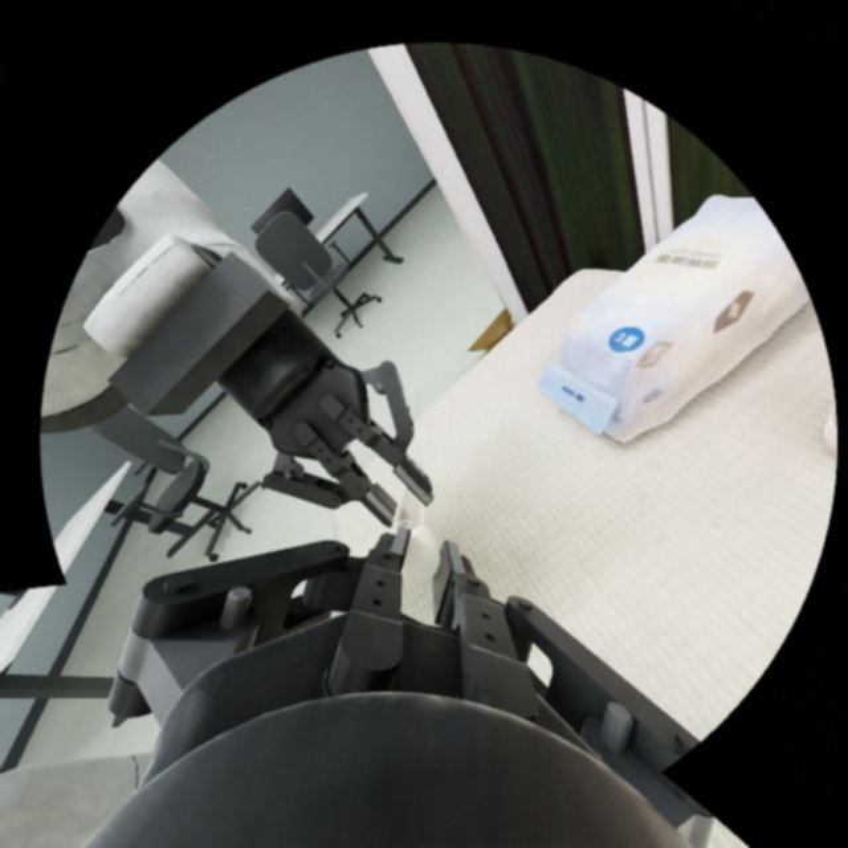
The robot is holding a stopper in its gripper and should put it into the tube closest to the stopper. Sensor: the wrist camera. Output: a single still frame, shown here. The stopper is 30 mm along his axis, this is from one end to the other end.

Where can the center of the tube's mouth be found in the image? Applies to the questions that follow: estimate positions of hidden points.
x=406, y=537

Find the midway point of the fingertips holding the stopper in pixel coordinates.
x=421, y=559

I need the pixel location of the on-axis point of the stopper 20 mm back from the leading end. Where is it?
x=421, y=552

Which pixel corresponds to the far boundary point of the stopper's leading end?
x=420, y=554

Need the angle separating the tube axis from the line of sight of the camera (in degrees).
25

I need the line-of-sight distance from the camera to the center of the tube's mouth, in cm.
19.5 cm

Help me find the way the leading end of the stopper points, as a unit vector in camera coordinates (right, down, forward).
[0.01, 0.05, 1.00]

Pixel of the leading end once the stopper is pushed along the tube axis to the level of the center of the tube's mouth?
x=421, y=538

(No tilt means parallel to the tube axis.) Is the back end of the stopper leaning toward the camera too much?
Yes

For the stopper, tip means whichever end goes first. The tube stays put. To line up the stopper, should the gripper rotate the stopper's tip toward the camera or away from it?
Rotate the tip 7° toward the camera.

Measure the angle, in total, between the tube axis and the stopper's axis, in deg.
7

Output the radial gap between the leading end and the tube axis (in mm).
9.3
